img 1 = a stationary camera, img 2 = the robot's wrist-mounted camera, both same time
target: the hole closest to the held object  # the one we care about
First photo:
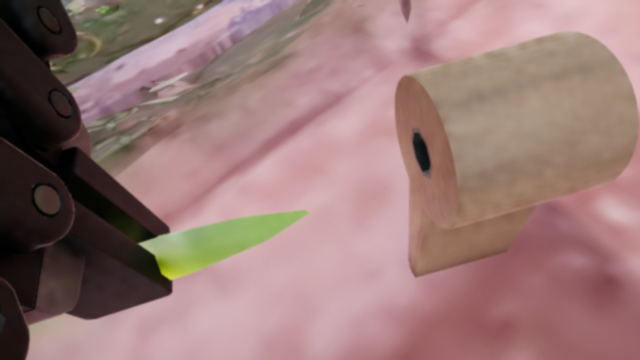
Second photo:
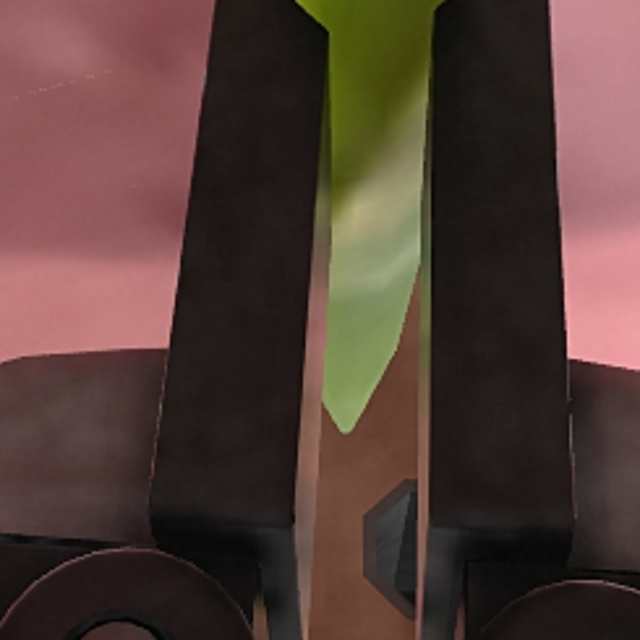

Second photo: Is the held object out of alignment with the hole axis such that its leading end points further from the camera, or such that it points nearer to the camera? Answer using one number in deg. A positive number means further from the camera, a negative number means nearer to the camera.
-2
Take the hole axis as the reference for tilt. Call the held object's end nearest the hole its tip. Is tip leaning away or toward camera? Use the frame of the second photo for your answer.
toward
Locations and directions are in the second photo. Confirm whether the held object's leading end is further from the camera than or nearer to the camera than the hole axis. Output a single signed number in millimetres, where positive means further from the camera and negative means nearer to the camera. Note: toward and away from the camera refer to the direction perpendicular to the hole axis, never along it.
-4.4
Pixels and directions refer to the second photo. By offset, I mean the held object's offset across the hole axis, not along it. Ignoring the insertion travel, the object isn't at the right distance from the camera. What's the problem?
It's too close to the camera.
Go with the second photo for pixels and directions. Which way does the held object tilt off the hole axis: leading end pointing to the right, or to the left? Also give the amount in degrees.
Right, 1°
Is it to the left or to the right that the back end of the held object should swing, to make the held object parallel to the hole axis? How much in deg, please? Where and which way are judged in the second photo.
Right, 1°
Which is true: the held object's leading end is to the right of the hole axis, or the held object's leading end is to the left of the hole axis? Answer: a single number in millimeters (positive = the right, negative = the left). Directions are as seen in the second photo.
-9.5
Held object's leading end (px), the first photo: (308, 211)
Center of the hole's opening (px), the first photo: (421, 153)
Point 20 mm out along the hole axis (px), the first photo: (351, 172)
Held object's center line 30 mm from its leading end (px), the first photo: (194, 247)
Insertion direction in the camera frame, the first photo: [0.96, -0.27, 0.02]
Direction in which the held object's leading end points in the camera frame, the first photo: [0.95, -0.30, 0.01]
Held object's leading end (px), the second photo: (345, 428)
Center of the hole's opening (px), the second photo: (432, 548)
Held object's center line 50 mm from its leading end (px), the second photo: (362, 62)
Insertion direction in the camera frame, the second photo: [-0.02, 0.67, 0.74]
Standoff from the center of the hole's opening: 33.6 mm
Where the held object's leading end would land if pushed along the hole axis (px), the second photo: (330, 573)
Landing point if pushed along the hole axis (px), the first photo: (437, 175)
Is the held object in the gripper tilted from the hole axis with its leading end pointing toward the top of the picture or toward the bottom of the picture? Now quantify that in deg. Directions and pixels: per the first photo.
Up, 2°
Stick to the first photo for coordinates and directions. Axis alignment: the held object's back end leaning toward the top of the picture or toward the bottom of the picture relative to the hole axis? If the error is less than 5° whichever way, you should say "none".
none
